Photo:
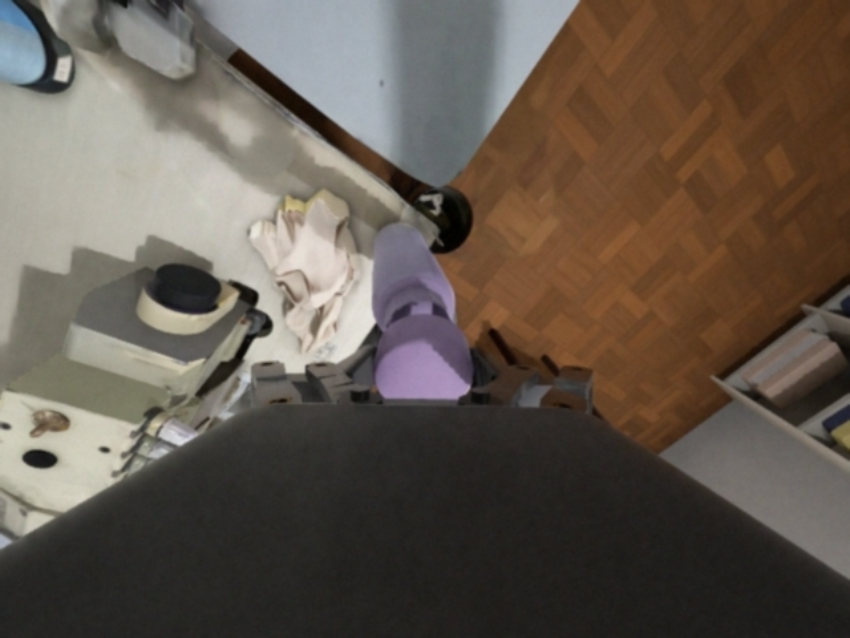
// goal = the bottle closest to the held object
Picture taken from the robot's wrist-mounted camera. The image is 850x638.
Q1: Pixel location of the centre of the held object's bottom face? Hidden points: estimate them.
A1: [423, 351]
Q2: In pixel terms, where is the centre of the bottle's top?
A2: [420, 331]
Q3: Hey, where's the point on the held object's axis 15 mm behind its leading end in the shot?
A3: [423, 367]
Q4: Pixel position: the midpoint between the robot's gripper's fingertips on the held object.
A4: [423, 361]
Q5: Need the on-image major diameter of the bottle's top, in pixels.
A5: 70
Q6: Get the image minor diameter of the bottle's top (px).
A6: 59
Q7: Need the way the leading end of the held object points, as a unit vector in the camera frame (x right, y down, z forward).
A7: [0.00, -0.53, 0.85]
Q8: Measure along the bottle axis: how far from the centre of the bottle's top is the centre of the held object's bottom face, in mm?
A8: 28.0 mm
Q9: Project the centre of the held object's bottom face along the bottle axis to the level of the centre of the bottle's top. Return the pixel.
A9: [417, 328]
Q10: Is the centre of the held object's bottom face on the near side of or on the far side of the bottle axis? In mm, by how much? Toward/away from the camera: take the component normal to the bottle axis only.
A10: 2.8 mm to the near side
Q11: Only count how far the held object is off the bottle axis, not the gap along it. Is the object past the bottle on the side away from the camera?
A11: No
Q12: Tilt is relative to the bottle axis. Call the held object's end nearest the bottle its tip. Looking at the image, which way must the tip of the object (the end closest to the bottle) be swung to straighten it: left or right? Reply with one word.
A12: left
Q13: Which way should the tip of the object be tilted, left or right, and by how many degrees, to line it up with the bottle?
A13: Left, 9 degrees
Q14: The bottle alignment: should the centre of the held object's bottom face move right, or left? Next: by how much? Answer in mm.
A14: 1.5 mm right
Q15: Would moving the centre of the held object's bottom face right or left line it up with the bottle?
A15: right
